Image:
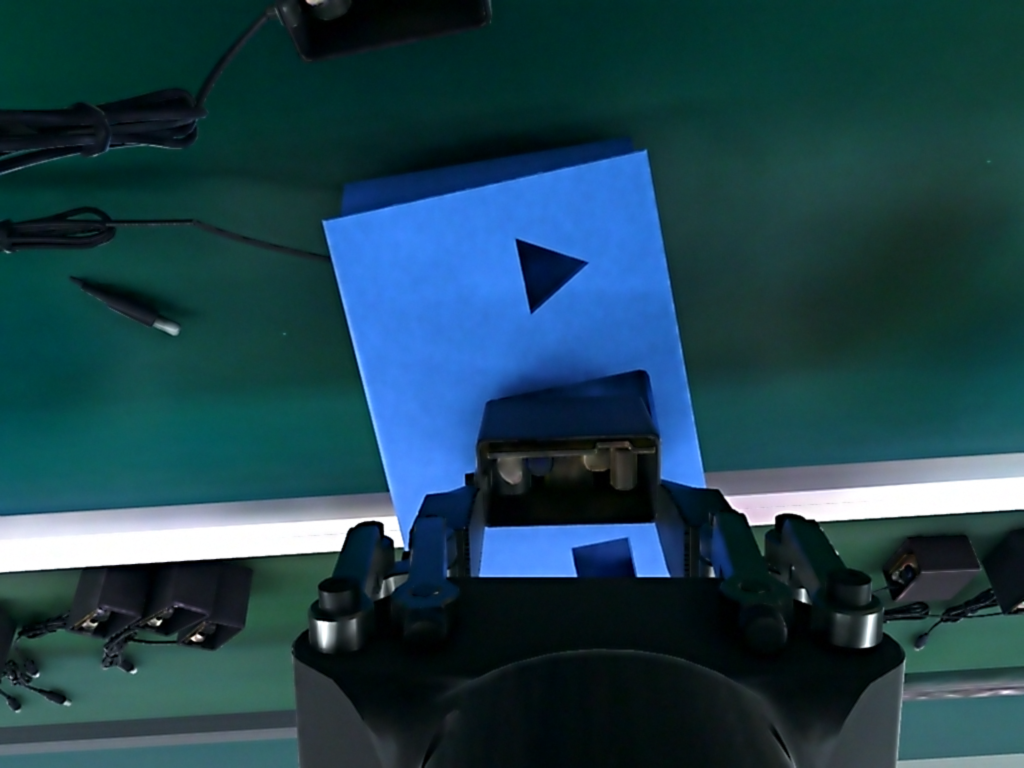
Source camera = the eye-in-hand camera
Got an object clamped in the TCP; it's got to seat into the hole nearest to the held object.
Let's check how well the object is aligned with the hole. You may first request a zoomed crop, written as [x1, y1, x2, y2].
[350, 230, 710, 590]
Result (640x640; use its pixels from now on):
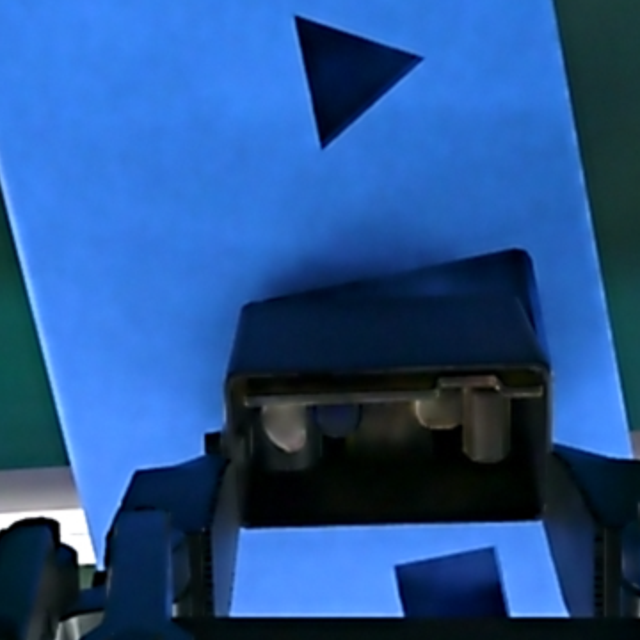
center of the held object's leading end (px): x=381, y=365
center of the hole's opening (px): x=402, y=348
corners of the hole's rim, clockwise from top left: x=246, y=303, x=529, y=245, x=556, y=393, x=279, y=449
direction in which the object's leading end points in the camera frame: [0.03, -0.25, 0.97]
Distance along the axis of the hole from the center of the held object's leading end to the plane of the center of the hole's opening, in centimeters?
Hard to tell when looking along the axis: about 0.00 to 2.70 cm. A look from the side would settle it.
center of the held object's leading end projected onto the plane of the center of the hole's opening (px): x=380, y=362
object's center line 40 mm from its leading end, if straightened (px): x=393, y=432
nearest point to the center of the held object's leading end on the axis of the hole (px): x=403, y=352
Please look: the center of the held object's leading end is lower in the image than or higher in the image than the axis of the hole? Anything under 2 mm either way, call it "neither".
lower
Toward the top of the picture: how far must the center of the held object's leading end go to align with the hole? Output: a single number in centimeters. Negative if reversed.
0.25
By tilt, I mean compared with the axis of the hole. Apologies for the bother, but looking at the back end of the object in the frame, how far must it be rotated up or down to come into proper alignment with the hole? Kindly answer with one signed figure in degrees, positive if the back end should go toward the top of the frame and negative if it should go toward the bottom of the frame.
+4°
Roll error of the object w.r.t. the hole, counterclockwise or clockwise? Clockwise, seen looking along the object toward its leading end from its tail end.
clockwise
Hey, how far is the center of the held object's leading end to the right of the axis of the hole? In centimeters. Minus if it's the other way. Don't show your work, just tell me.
-0.39
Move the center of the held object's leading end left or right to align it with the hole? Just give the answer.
right
